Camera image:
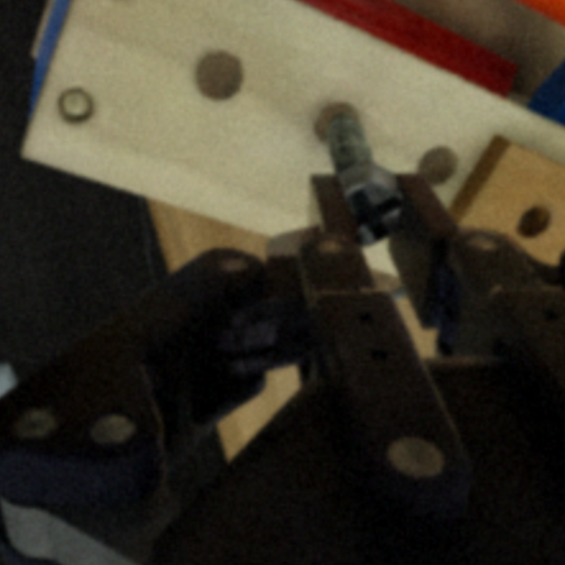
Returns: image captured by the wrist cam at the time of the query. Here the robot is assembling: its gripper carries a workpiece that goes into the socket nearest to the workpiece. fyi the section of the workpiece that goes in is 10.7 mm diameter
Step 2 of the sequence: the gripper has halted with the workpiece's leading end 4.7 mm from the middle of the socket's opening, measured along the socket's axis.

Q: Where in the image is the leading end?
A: (341, 123)
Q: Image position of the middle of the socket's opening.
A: (337, 124)
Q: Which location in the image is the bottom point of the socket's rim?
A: (335, 146)
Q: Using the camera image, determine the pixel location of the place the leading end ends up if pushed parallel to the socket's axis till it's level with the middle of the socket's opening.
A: (335, 117)
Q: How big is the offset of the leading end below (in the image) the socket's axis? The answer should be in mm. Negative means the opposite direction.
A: -2.3
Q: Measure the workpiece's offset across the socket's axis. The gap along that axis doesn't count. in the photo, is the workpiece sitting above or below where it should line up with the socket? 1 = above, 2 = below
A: 1
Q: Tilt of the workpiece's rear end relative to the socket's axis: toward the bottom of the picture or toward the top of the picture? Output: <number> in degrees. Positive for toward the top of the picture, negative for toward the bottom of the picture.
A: -5
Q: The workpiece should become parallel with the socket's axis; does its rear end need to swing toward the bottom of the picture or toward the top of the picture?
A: Up
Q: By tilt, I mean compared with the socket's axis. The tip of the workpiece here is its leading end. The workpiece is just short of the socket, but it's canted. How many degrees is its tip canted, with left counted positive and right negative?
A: -12°
